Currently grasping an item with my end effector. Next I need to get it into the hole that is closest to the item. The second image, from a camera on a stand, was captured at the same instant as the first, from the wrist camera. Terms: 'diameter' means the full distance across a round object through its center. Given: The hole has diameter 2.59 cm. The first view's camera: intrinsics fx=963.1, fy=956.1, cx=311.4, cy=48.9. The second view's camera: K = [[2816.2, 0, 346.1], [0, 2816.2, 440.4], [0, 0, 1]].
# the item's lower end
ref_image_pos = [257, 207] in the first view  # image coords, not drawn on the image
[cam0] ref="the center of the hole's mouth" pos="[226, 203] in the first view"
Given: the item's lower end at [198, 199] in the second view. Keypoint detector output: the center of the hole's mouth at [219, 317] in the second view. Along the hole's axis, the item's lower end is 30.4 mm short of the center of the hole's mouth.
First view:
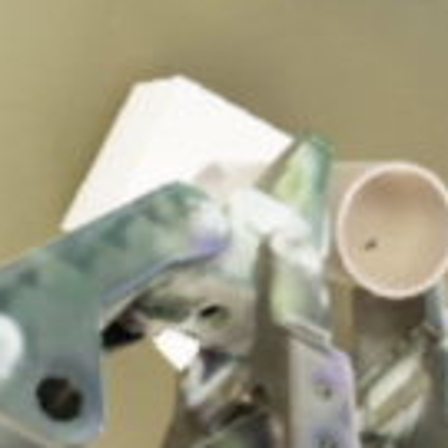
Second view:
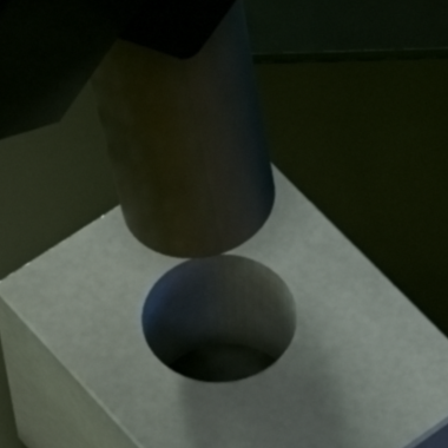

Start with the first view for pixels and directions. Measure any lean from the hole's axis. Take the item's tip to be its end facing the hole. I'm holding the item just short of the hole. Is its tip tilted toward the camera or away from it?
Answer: Away from the camera.
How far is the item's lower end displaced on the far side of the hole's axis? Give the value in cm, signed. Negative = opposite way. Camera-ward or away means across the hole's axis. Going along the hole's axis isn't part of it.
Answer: -0.29
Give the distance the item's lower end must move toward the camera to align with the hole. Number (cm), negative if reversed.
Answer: -0.29
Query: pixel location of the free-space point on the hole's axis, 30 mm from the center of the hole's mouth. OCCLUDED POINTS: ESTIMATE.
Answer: [266, 209]
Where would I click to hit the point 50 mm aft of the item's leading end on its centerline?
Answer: [323, 217]
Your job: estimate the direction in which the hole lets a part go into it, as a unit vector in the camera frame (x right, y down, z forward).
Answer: [-0.45, 0.09, 0.89]
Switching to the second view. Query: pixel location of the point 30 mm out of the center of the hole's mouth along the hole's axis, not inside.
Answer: [212, 210]
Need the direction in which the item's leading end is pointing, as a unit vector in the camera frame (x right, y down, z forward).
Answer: [0.09, 0.58, 0.81]
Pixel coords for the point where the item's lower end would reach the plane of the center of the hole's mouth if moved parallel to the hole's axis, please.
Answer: [206, 308]
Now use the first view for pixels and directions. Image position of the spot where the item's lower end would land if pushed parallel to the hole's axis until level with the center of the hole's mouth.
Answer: [217, 201]
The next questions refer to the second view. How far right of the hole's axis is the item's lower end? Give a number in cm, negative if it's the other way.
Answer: -0.21
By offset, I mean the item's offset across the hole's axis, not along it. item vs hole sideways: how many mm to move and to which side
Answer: 2.1 mm, right
